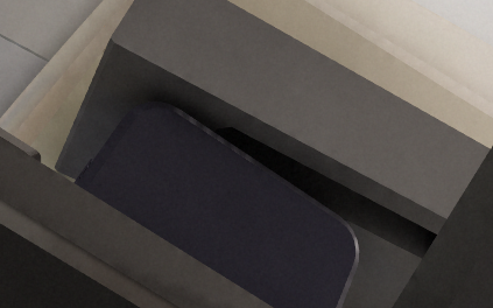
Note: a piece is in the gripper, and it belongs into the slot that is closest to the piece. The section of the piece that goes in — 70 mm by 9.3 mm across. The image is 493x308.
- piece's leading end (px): (257, 165)
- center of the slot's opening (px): (334, 197)
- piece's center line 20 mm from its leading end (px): (221, 232)
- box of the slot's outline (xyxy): [203, 121, 462, 263]
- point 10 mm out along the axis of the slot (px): (326, 229)
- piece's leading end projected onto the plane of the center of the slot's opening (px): (260, 157)
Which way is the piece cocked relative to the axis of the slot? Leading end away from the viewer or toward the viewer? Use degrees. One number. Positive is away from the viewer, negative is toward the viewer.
-9
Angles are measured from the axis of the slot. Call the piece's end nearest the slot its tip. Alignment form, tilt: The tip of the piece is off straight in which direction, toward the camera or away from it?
The tip is off straight by 9° toward the camera.
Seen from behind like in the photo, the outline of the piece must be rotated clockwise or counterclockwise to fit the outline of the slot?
counterclockwise
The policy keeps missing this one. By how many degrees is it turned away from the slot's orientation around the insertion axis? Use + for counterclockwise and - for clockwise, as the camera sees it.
-3°
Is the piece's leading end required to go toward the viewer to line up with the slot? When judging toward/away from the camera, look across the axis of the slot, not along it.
no
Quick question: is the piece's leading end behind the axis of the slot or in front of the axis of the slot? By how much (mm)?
in front, 8 mm
